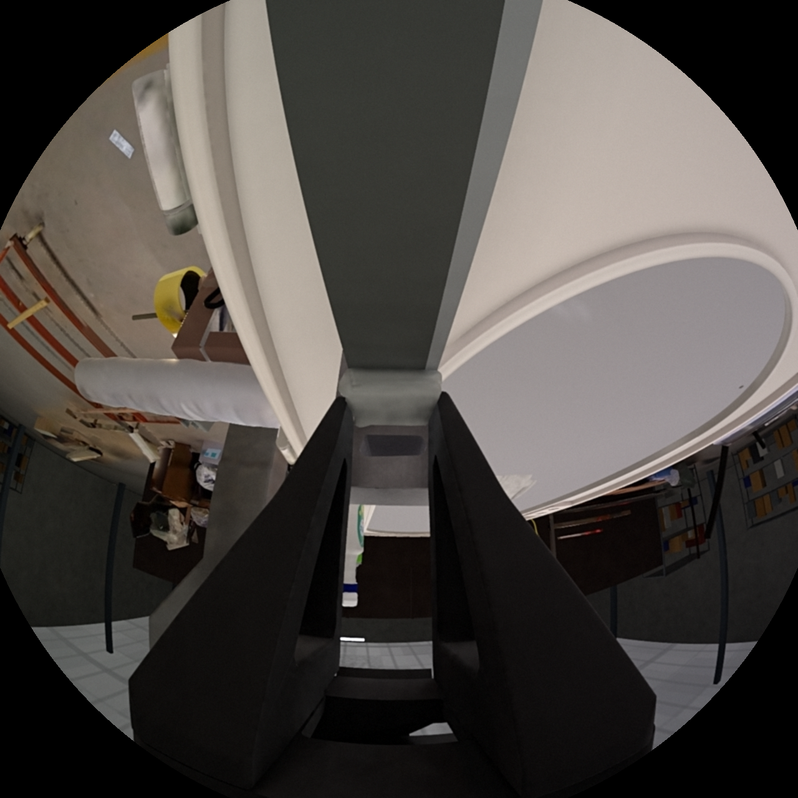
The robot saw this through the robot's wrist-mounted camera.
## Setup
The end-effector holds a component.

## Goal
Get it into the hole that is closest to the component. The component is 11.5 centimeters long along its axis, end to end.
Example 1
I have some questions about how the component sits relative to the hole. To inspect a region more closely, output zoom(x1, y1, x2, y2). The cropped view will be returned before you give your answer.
zoom(250, 130, 730, 610)
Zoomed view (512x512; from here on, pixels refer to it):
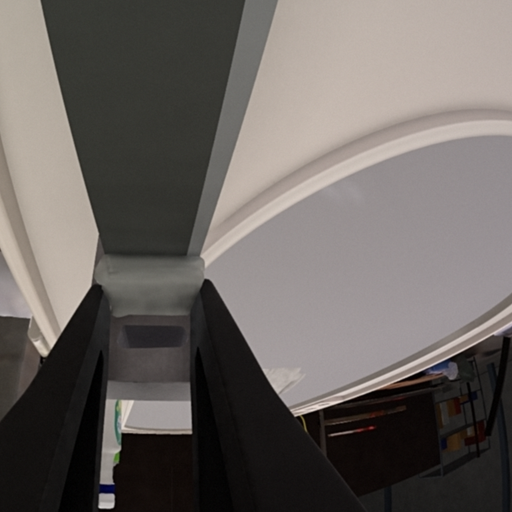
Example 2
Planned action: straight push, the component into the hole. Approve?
No. Swing the component's rear end 10° farther from the camera, pivoting on its leading end. Then slide it straight in.
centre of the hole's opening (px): [152, 337]
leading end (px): [151, 307]
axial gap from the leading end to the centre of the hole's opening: 23.7 mm
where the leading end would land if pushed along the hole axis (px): [152, 337]
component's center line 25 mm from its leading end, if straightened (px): [150, 254]
